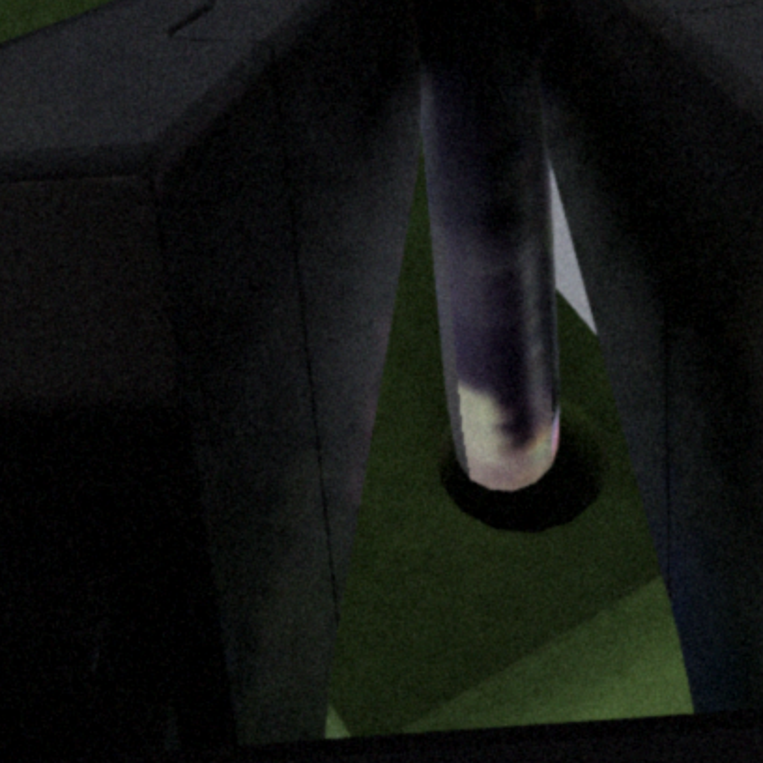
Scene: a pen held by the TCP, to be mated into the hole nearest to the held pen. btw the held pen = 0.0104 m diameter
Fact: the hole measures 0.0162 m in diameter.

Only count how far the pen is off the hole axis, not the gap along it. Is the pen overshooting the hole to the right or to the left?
left
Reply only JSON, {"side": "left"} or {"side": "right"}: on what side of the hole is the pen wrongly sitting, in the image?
{"side": "left"}
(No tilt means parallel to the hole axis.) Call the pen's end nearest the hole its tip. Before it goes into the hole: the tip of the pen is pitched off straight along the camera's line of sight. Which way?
Away from the lens
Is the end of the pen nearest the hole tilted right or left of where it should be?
right
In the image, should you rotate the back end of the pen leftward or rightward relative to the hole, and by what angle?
Rightward, 3.3°
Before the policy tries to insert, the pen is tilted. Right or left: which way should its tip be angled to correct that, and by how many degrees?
Left, 3.3 degrees
